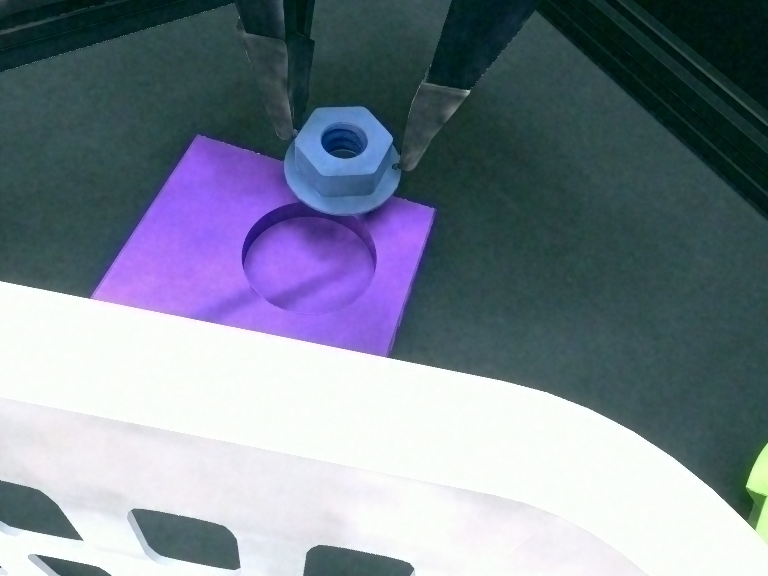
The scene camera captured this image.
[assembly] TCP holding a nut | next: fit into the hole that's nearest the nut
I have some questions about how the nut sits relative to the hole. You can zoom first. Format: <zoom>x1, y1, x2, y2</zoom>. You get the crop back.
<zoom>180, 60, 490, 370</zoom>
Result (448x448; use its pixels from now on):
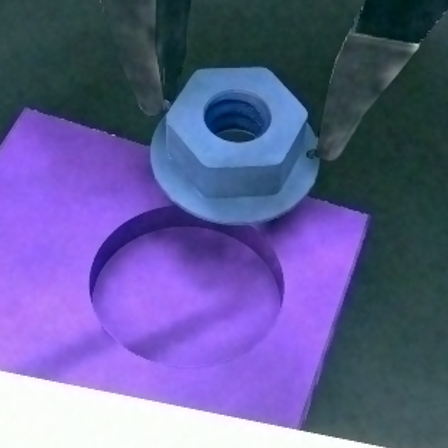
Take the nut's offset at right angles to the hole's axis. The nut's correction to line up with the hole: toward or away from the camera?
Toward
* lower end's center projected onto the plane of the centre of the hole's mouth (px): [232, 196]
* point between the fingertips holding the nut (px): [242, 133]
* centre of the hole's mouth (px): [188, 281]
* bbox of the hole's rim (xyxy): [89, 205, 284, 366]
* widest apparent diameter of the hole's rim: 195 px
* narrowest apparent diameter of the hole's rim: 161 px
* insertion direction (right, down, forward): [-0.11, 0.51, 0.85]
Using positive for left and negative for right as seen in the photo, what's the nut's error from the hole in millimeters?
-8.0 mm
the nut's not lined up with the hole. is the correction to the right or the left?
to the left
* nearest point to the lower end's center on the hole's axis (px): [188, 244]
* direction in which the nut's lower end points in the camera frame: [-0.09, 0.46, 0.88]
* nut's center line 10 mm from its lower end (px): [237, 123]
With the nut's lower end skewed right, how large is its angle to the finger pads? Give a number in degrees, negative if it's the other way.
-1
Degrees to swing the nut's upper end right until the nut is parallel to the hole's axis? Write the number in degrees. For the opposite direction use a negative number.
+1
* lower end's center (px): [235, 156]
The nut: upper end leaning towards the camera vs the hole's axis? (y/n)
yes
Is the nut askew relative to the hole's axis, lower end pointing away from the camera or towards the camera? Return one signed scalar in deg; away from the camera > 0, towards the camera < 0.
+3
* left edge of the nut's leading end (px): [150, 151]
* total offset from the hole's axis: 23.9 mm
